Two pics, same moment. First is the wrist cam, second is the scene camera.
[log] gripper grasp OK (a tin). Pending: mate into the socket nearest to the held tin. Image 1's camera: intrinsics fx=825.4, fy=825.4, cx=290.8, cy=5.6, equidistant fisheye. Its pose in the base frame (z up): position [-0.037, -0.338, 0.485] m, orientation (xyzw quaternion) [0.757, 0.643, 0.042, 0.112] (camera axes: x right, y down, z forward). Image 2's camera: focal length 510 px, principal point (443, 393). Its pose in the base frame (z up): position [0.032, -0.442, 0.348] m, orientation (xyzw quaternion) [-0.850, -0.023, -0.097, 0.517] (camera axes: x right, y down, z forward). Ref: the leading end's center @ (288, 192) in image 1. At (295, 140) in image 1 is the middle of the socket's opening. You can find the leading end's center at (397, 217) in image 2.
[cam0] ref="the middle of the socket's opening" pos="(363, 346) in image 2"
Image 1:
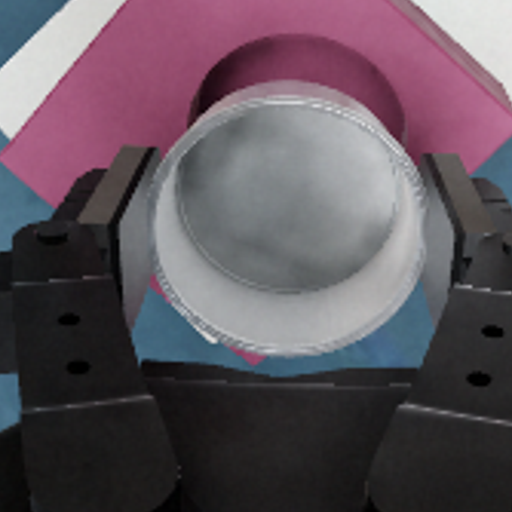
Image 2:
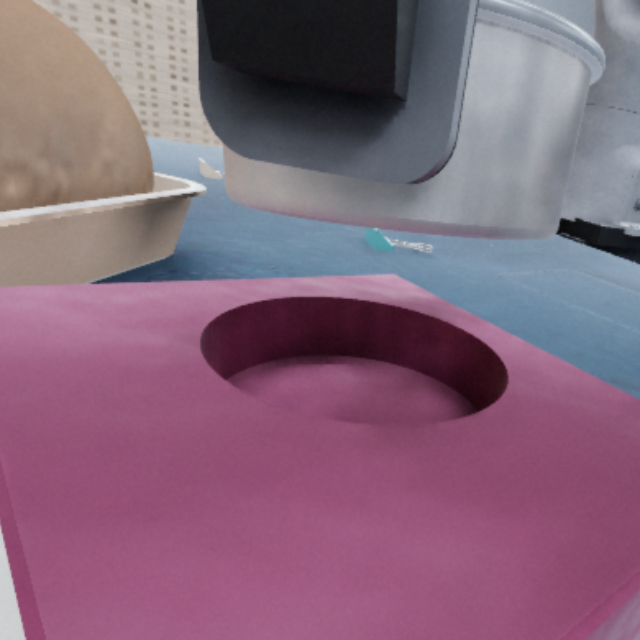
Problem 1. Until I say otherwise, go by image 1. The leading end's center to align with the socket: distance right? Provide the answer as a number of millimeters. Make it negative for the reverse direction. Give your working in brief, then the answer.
Leading end at (288, 192), socket at (295, 140)
Gap along the axis ≈ 21.5 mm
Pushed straight in, it lands at (296, 151)
Its miss has a component of 2.3 px right
Scale that way ≈ 4.48 px/mm
Offset = 2.3 / 4.48 = 0.5 mm
Final answer: -0.5
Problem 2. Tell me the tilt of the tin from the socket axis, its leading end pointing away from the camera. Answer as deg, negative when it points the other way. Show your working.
If it were straight, the tin would be seen about 26° from end-on
It's seen about 21° from end-on
Its tail end leans 26 - 21 = 5° towards the camera, so its leading end points away from the camera
Final answer: 5
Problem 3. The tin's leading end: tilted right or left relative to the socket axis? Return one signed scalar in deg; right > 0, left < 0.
-3
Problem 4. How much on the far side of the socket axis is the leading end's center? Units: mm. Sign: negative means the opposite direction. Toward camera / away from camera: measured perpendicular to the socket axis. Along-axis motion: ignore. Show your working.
Image 1: leading end at (288, 192), socket at (295, 140)
Image 2: leading end at (397, 217), socket at (363, 346)
Let g be the gap along the axis, d the offset away from image 1's camera, and s the offset to the right in image 1
s ≈ 0.5 mm
In image 1 it looks 10.6 mm out along the axis: 0.38 g + 0.92 d = 10.6
In image 2 it looks 19.6 mm out along the axis: 0.92 g - 0.14 d + 0.36 s = 19.6
Solving: g = 21.5 mm, d = 2.6 mm
Final answer: 2.6
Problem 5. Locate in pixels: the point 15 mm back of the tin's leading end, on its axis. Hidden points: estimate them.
(287, 221)
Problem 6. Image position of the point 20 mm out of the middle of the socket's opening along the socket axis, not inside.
(288, 178)
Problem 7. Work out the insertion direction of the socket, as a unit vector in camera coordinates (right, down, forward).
[0.08, -0.22, 0.97]
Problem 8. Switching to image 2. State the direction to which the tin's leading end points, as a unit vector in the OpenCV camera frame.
[-0.11, 0.92, 0.38]
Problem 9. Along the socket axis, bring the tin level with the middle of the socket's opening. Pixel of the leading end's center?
(378, 349)
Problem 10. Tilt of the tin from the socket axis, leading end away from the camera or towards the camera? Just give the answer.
Towards
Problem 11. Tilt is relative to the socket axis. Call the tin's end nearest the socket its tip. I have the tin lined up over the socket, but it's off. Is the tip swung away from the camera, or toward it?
Toward the camera.
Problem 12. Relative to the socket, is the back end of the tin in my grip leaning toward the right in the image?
No
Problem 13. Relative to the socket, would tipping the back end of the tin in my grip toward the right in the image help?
Yes
